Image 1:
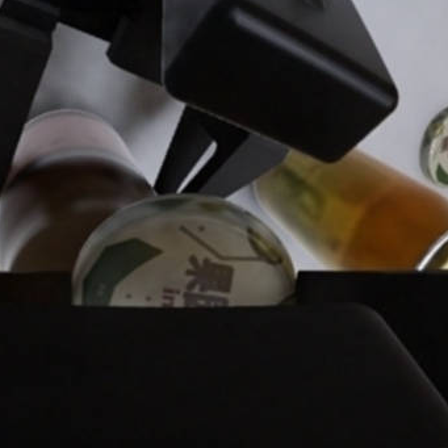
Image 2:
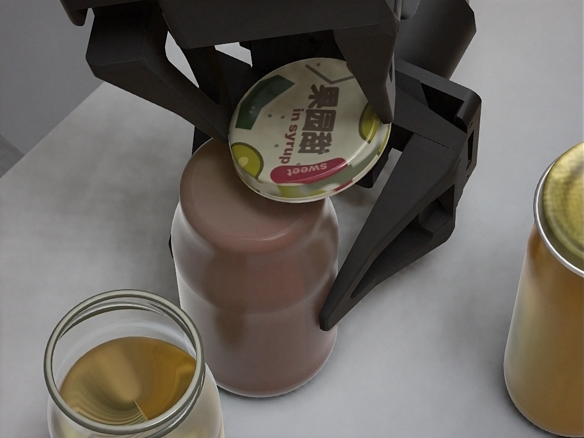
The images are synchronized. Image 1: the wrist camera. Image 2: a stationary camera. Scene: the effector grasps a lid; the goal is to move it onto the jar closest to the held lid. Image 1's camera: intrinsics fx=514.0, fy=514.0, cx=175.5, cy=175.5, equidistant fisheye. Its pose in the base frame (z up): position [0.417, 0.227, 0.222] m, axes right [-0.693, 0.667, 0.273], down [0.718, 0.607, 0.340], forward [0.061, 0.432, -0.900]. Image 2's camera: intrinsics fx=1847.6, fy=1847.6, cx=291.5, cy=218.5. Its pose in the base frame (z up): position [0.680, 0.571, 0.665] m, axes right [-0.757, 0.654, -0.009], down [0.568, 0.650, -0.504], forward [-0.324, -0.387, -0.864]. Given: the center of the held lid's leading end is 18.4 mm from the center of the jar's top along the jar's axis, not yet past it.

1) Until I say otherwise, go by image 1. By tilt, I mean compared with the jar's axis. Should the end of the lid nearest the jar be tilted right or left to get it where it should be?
left
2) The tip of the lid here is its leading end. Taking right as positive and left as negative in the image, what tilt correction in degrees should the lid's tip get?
-15°
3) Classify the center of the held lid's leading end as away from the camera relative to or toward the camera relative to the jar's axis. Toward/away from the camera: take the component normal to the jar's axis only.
toward
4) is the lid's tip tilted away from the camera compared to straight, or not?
yes
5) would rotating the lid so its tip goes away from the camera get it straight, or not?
no
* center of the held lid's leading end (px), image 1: (184, 298)
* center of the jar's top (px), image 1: (97, 301)
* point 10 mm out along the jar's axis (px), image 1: (102, 321)
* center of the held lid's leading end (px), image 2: (311, 135)
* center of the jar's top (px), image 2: (252, 183)
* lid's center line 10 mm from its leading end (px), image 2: (303, 118)
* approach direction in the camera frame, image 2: [0.01, 0.50, 0.86]
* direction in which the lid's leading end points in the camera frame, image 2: [0.29, 0.56, 0.78]
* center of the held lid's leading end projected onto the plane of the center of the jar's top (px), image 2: (311, 163)
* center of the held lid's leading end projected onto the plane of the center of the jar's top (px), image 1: (165, 264)
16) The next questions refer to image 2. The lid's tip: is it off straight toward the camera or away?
Toward, by 6°.
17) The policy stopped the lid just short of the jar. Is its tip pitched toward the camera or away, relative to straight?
Its tip is pitched toward the camera.
